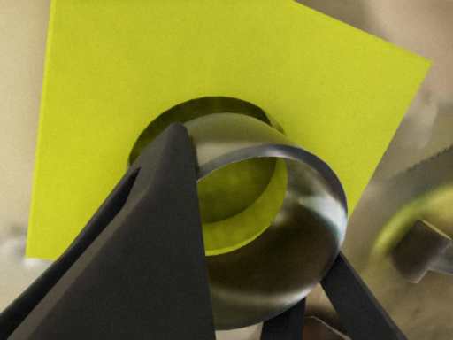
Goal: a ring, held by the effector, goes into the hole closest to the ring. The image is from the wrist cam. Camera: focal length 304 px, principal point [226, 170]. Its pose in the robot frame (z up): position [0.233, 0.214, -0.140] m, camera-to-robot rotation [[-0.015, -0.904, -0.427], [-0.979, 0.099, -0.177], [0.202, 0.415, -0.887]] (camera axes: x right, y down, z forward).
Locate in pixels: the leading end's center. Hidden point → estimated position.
[220, 194]
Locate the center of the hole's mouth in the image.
[214, 182]
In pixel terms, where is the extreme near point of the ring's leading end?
[192, 118]
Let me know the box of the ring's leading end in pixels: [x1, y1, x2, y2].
[133, 112, 294, 261]
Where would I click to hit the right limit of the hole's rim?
[293, 152]
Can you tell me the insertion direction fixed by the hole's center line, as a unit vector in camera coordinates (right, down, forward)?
[-0.20, -0.42, 0.89]
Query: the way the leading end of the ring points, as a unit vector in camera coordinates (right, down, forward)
[-0.30, -0.39, 0.87]
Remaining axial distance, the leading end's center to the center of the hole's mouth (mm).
4 mm
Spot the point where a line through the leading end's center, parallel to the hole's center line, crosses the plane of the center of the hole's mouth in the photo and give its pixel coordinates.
[218, 189]
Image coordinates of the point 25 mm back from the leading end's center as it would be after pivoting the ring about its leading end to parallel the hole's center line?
[238, 241]
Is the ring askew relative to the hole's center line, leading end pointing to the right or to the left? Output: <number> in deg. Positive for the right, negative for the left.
-6
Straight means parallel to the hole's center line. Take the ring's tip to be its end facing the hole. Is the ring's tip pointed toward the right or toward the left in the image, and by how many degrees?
Toward the left, 6°
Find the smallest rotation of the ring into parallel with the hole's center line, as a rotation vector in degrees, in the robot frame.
[-6, -1, 0]
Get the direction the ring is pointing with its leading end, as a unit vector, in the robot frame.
[-0.01, 0.10, -0.99]
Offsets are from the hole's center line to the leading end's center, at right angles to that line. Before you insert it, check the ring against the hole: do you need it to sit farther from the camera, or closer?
Closer
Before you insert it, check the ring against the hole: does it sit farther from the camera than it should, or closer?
Farther
